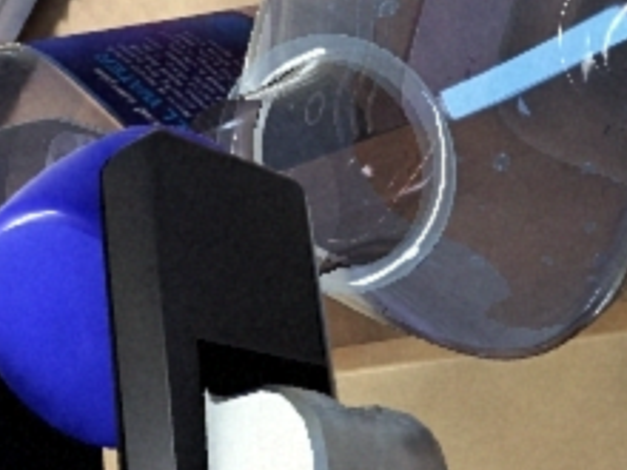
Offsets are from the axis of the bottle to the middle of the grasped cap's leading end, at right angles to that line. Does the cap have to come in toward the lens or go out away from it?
in

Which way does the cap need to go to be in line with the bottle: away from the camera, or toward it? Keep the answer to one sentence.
It needs to go toward the camera.

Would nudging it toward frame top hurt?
No

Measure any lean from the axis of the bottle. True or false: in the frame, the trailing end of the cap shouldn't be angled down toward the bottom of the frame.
True
